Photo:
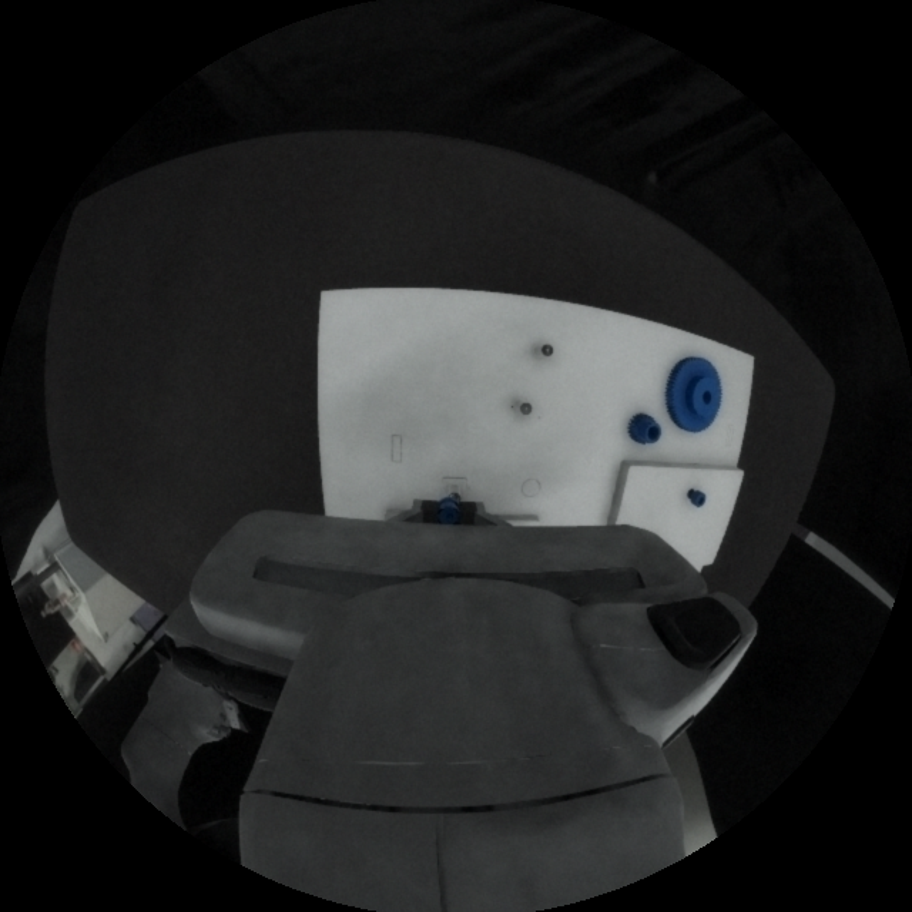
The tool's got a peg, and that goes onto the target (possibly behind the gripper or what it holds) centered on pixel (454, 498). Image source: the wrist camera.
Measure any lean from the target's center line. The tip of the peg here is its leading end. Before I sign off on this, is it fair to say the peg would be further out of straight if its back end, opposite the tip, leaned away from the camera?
No
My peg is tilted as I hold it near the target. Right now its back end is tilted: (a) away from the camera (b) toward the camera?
b
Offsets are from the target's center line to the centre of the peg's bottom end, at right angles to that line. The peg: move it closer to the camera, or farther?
Farther
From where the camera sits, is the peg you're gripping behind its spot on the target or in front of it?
In front
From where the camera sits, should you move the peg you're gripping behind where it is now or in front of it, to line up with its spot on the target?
Behind
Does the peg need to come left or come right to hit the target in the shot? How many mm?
Right, 4 mm
